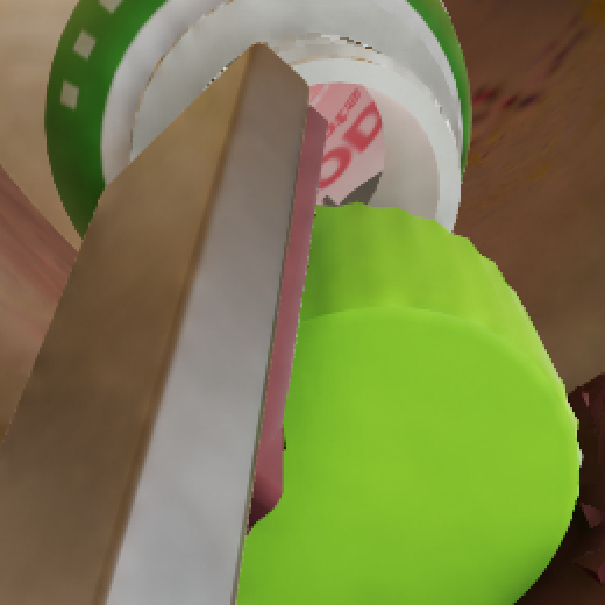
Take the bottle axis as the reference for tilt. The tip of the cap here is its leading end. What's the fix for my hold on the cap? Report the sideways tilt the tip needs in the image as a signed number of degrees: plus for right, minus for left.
-6°
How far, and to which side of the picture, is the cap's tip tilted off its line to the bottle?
6° to the right
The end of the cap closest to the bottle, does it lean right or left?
It leans right.
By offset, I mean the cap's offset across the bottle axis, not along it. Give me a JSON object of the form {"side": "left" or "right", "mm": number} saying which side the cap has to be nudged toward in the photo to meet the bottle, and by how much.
{"side": "right", "mm": 5}
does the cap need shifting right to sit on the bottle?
yes
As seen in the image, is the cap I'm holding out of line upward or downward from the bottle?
downward
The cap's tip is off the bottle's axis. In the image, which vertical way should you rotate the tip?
Down
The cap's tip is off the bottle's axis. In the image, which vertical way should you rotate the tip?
Down
